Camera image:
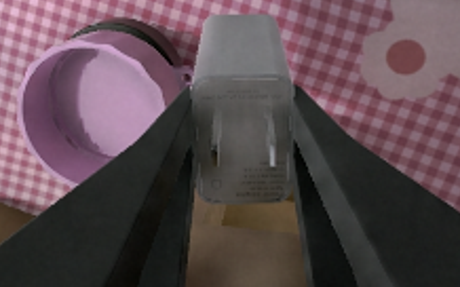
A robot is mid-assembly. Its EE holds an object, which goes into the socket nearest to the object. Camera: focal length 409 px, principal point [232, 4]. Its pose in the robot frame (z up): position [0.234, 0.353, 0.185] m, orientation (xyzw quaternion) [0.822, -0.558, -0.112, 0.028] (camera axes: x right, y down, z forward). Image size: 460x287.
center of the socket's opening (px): [259, 180]
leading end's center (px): [242, 151]
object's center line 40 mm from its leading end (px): [240, 39]
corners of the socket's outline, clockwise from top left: [228, 142], [302, 147], [304, 234], [202, 223]
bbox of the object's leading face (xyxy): [202, 112, 285, 204]
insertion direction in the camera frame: [0.01, 0.99, 0.17]
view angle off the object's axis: 51 degrees
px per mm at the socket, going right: 3.0
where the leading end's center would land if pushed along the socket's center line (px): [242, 185]
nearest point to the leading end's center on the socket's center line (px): [259, 146]
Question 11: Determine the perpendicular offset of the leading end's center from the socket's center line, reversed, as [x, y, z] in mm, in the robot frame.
[1.9, -4.9, -3.8]
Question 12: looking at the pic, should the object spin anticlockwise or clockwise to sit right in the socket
clockwise
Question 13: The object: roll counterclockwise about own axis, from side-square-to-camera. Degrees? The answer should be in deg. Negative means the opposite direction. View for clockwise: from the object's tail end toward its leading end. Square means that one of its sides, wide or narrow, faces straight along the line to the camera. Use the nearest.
0
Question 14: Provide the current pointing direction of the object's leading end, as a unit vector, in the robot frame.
[-0.92, -0.35, -0.16]
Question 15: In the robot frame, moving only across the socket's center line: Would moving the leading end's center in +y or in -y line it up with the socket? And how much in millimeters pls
-y, 4.9 mm
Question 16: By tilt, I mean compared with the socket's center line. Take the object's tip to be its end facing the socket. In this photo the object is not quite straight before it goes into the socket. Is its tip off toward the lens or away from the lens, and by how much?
Away from the lens, 9°
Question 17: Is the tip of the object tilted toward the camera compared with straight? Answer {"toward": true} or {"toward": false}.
{"toward": false}
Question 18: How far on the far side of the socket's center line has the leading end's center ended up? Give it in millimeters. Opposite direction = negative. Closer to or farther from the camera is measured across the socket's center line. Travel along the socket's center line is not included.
-3.2
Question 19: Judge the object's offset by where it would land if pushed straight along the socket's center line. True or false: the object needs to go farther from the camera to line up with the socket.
True
